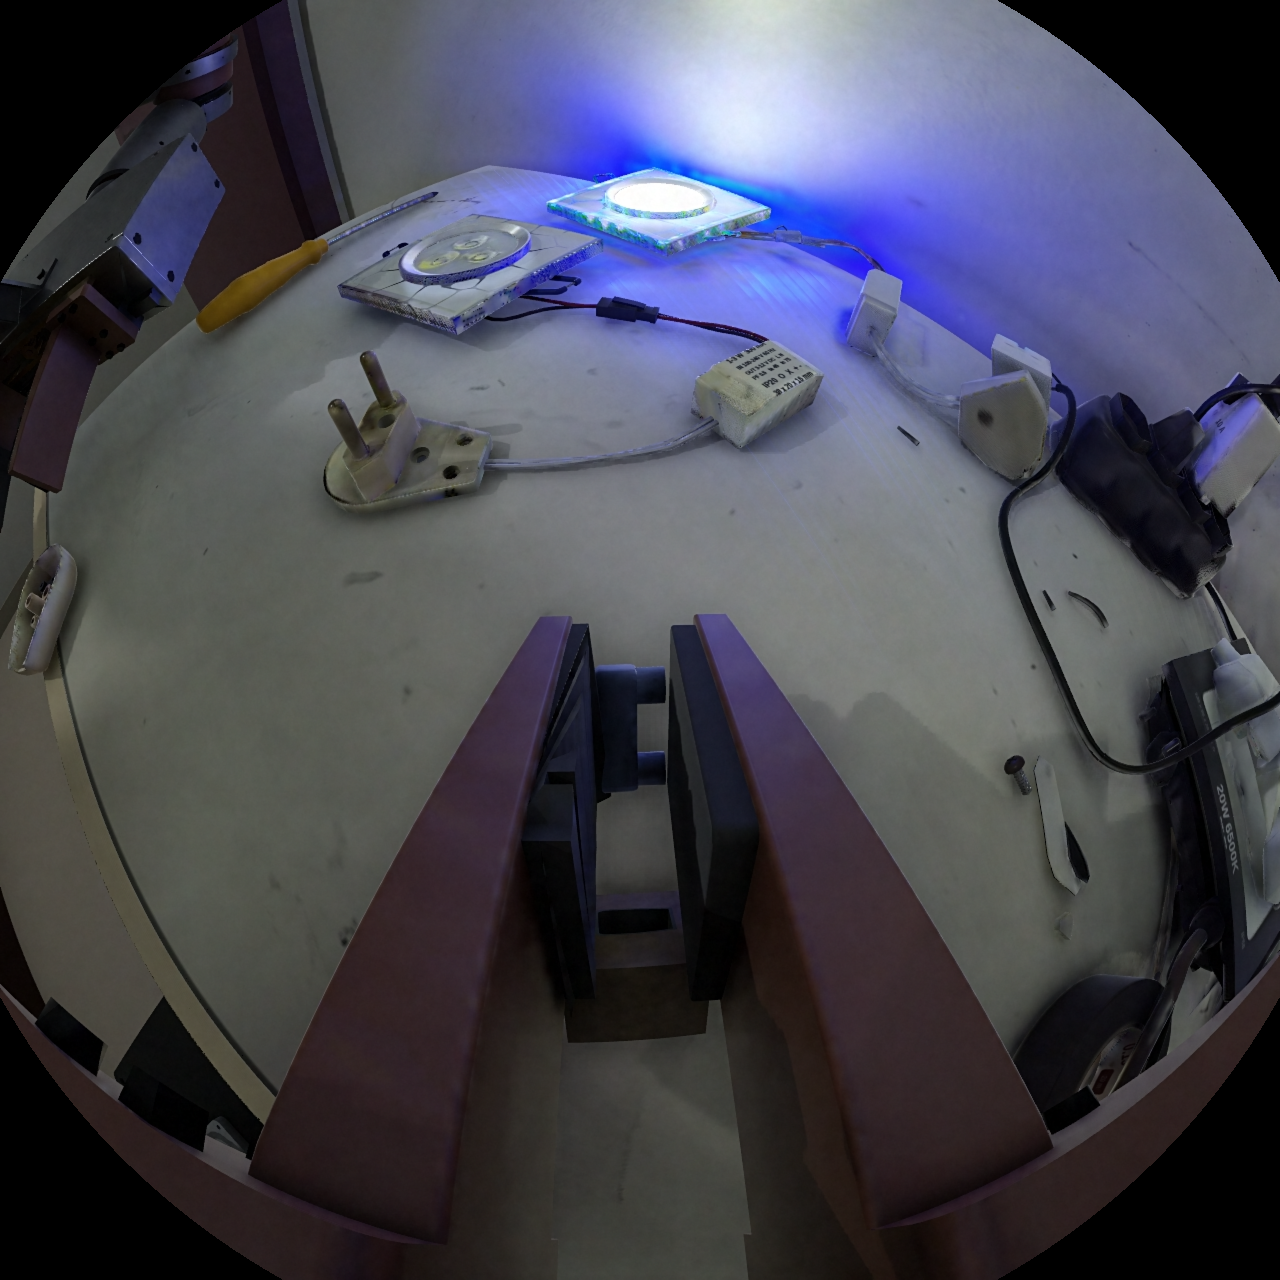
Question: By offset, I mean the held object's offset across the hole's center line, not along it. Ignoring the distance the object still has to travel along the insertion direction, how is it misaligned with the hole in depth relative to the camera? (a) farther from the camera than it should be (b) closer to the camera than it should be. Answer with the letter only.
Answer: a
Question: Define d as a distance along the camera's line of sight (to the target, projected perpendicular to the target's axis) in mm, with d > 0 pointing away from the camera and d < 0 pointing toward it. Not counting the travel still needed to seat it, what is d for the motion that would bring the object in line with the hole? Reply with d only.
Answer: -8.2
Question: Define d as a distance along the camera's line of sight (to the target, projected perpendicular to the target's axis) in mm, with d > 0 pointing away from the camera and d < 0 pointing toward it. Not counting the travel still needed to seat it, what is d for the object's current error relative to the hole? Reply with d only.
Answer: 8.2
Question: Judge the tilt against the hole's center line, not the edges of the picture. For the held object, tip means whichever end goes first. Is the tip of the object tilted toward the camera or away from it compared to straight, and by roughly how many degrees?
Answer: Away from the camera, 7°
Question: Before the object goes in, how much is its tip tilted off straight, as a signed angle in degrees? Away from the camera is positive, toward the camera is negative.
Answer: +7°
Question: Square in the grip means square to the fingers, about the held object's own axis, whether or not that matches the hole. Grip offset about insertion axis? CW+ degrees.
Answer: -3°
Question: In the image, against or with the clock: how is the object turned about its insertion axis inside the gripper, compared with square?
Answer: against the clock
